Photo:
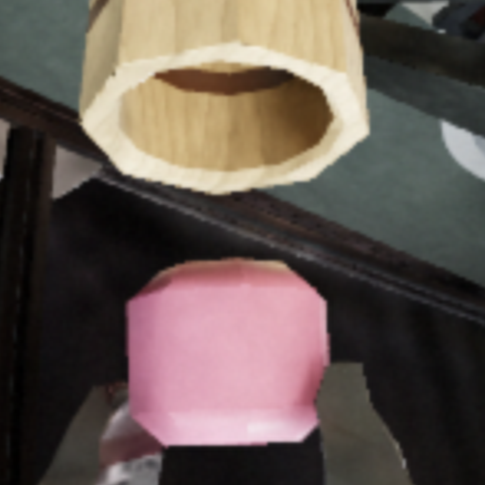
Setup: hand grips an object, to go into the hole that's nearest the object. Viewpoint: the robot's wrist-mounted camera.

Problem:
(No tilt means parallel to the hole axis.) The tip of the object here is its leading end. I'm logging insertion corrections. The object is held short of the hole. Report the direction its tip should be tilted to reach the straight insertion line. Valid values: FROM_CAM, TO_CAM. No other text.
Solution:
FROM_CAM
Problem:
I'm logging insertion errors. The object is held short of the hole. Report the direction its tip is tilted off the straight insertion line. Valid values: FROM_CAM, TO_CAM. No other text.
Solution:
TO_CAM
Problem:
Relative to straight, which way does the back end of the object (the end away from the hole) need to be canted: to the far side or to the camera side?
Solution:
Camera side
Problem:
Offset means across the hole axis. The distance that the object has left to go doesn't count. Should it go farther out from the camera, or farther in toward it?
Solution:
Farther in toward the camera, 2.9 mm.
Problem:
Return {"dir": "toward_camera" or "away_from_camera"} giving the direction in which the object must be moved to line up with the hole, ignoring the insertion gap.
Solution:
{"dir": "toward_camera"}
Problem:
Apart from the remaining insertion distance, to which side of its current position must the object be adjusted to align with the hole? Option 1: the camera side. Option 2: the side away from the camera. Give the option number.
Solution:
1
